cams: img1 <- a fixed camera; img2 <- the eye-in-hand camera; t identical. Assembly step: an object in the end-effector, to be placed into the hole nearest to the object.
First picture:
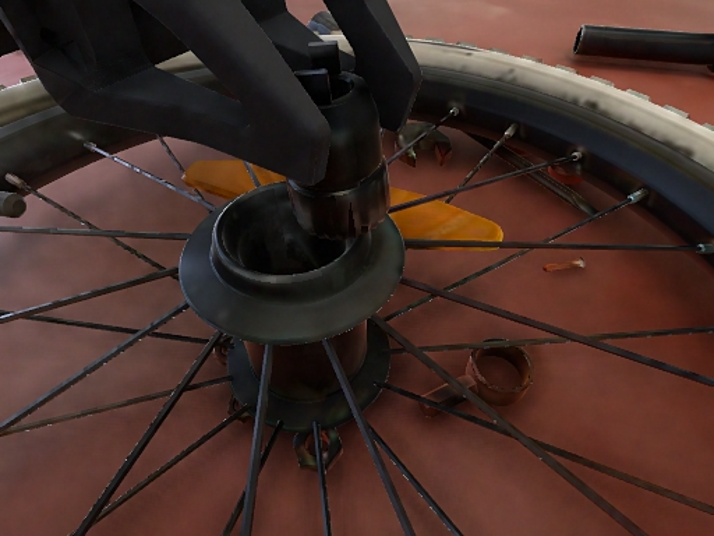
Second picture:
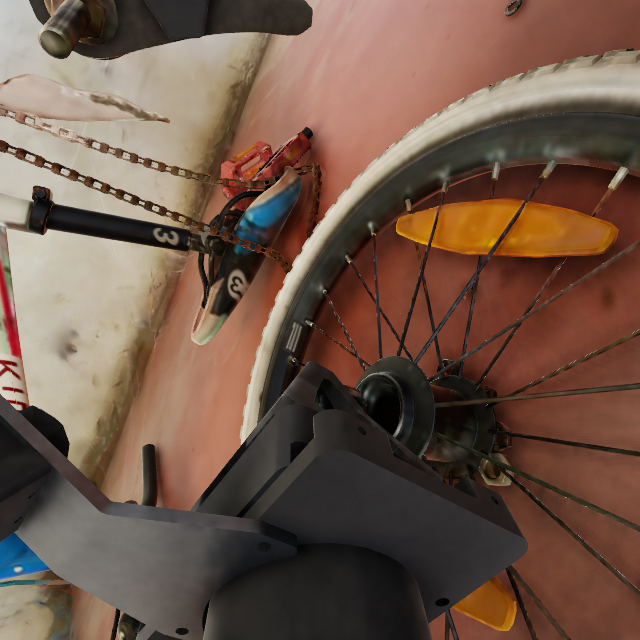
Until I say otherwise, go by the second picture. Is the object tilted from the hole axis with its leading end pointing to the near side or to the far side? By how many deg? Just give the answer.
far side, 6°
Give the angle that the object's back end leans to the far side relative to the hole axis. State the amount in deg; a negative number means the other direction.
-6
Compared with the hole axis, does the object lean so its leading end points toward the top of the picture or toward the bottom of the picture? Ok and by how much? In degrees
0°
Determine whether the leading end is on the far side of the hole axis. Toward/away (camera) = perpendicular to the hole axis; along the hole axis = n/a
yes
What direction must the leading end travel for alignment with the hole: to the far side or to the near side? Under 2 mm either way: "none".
near side
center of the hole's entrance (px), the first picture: (290, 223)
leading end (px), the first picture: (343, 211)
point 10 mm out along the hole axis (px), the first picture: (285, 190)
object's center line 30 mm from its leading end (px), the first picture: (323, 93)
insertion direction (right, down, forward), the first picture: [0.00, 0.68, 0.73]
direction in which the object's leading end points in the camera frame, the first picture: [0.11, 0.68, 0.72]
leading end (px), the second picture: (351, 410)
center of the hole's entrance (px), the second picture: (373, 410)
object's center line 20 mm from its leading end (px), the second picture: (323, 404)
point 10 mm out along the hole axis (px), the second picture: (358, 407)
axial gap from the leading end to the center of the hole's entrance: 2.9 mm
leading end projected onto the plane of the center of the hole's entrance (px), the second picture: (355, 410)
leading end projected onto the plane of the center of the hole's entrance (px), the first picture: (343, 220)
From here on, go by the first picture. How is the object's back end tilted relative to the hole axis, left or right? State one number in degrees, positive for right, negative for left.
-6
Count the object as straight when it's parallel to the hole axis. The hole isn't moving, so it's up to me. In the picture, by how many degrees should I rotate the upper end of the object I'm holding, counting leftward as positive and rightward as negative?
-6°
